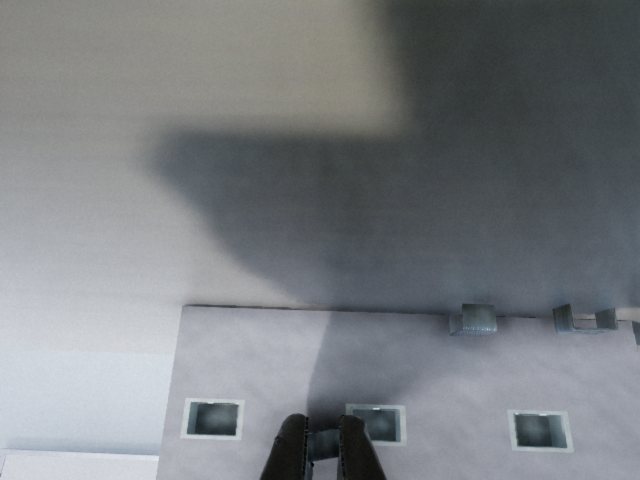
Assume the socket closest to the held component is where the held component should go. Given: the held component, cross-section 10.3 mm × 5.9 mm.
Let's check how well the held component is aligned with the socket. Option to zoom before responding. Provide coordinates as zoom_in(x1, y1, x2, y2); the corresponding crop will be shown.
zoom_in(170, 210, 440, 480)
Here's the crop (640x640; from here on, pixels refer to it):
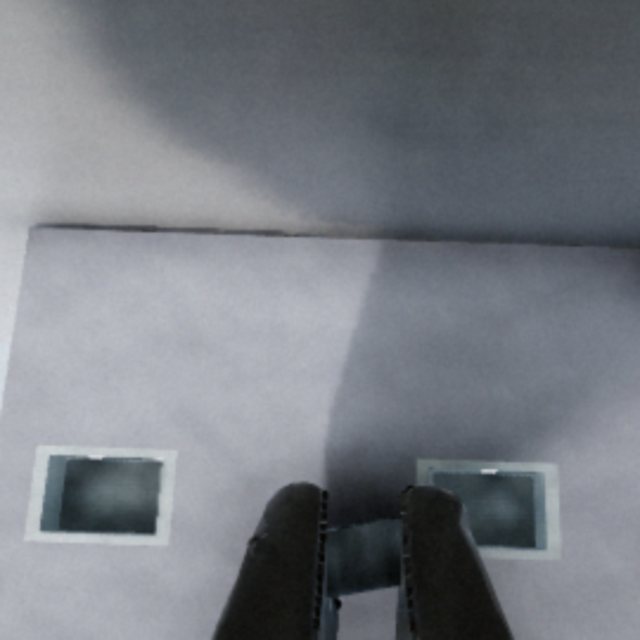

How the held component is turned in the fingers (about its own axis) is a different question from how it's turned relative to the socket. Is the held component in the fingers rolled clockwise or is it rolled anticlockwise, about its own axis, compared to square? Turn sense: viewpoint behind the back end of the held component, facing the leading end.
Anticlockwise

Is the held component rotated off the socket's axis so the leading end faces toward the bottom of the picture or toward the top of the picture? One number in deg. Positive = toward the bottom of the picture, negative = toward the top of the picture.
0

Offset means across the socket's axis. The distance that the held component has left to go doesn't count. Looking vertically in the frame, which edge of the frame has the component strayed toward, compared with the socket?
The bottom edge

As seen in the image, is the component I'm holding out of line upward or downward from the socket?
downward

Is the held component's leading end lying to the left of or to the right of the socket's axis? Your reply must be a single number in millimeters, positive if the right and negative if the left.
-12.4

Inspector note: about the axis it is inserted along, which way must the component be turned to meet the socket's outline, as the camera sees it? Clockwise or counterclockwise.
clockwise

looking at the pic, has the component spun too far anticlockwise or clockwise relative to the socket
anticlockwise

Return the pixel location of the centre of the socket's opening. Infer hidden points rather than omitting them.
[487, 508]

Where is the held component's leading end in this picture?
[363, 556]

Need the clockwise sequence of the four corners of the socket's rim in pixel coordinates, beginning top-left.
[429, 468], [544, 472], [547, 550], [429, 546]

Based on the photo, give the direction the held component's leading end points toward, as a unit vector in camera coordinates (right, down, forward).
[-0.01, 0.38, 0.92]

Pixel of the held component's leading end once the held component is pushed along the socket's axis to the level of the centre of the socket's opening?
[363, 556]

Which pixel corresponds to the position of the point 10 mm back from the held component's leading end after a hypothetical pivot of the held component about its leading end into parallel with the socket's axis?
[364, 561]

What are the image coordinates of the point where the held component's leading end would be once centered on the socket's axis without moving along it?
[488, 508]
